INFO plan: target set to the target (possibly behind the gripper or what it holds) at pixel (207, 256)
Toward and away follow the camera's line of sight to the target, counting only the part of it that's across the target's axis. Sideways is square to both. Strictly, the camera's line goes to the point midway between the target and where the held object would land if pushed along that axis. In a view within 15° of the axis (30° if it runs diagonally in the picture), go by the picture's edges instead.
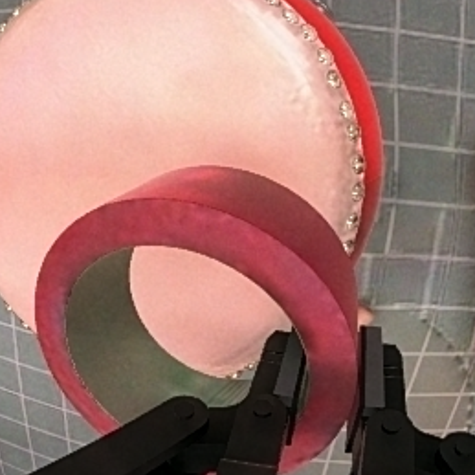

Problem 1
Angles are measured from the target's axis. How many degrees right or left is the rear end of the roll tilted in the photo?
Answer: 3° left.

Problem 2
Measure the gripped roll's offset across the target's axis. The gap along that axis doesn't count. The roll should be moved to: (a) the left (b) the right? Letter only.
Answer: a

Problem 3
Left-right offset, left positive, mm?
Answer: -12.6 mm

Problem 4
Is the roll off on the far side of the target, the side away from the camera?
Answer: Yes

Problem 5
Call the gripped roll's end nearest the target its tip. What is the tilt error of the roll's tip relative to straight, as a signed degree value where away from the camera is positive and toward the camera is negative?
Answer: -7°

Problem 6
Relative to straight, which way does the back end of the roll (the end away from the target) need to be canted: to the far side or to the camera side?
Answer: Camera side
